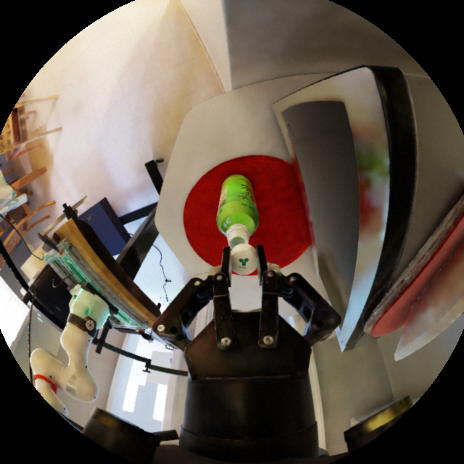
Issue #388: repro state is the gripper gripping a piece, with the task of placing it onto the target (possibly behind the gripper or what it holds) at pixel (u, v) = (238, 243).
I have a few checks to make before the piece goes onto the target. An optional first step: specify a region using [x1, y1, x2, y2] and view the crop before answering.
[180, 200, 280, 300]
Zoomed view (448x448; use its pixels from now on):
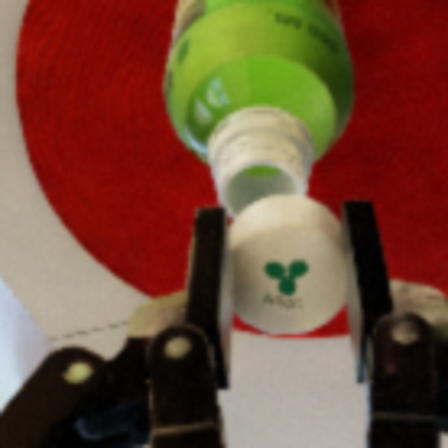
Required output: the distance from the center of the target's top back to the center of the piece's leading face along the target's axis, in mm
31
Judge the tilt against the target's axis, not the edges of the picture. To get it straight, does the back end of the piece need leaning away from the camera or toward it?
Away from the camera
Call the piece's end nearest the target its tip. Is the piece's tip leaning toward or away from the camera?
It's leaning away from the camera.
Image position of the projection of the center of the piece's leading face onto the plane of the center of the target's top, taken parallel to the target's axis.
(281,172)
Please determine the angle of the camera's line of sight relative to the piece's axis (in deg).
27
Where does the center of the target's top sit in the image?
(261,194)
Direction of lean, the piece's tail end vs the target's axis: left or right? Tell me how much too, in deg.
1° left
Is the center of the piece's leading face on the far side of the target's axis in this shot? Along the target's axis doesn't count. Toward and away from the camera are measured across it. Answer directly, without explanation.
No
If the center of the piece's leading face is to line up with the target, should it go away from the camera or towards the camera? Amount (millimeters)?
8 mm away
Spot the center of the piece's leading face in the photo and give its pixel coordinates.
(285,248)
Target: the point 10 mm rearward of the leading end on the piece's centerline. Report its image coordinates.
(286,267)
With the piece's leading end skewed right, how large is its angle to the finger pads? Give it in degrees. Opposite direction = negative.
0
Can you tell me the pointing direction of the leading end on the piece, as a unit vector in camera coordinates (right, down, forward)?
[0.04, -0.33, 0.94]
